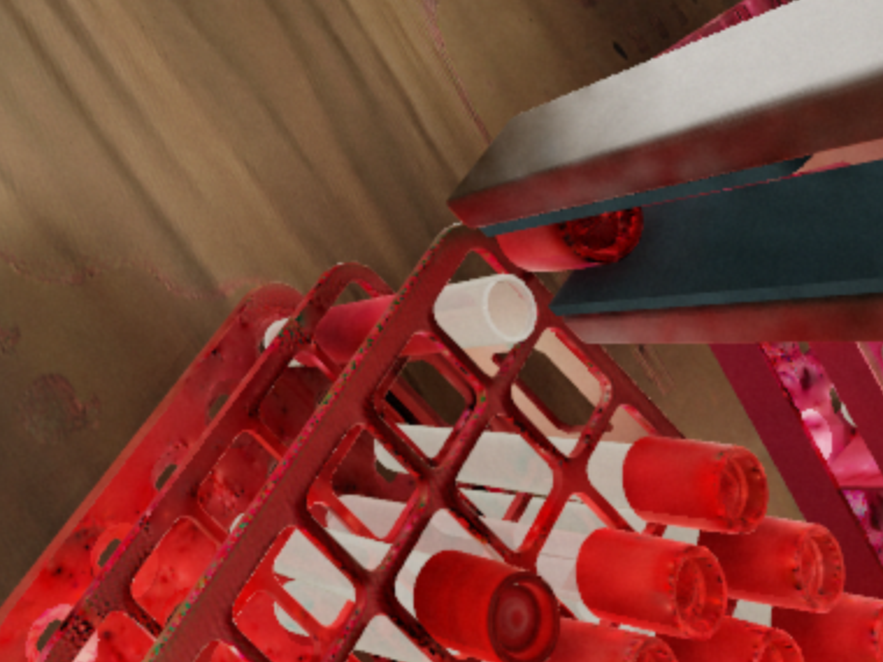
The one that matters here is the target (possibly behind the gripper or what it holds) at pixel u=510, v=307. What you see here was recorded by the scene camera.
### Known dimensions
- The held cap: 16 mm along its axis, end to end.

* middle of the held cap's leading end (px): [533, 226]
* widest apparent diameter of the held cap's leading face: 92 px
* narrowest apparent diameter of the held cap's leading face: 80 px
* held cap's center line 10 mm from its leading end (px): [574, 220]
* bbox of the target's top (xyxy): [483, 273, 537, 342]
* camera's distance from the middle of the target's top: 18.0 cm
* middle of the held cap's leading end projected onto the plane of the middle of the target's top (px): [497, 235]
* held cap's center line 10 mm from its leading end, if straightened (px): [583, 214]
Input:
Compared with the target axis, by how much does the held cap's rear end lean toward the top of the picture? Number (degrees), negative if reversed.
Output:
-4
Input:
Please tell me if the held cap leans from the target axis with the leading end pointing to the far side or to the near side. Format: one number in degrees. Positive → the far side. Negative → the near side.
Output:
11
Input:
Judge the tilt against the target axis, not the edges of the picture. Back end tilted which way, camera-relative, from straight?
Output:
Toward the camera.
